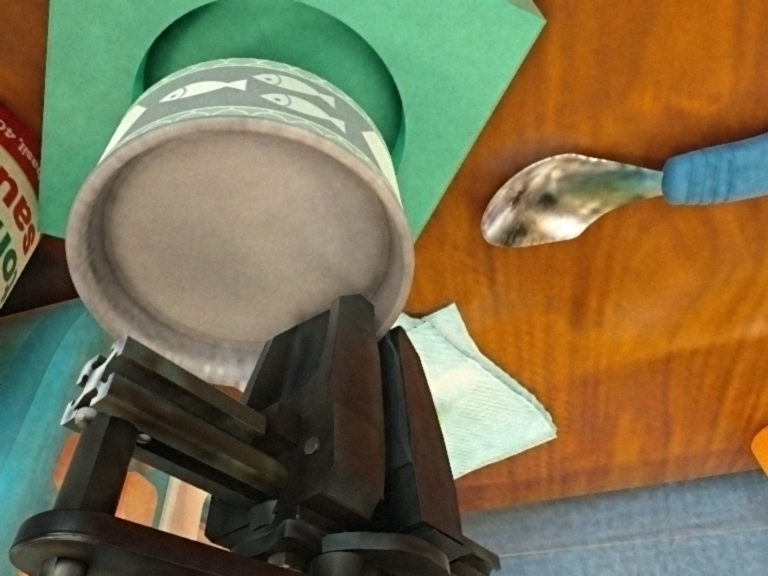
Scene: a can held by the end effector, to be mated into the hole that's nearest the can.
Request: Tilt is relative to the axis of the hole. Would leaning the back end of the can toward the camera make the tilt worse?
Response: Yes

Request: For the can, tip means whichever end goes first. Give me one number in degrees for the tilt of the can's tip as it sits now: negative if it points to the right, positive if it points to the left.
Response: +2°

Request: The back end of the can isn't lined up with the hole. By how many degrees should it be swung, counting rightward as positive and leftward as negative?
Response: -2°

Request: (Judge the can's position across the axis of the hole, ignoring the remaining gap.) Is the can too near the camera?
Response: No

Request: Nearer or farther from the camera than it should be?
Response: farther

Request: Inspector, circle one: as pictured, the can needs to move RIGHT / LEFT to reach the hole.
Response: Right

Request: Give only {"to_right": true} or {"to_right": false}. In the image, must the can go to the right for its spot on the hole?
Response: {"to_right": true}
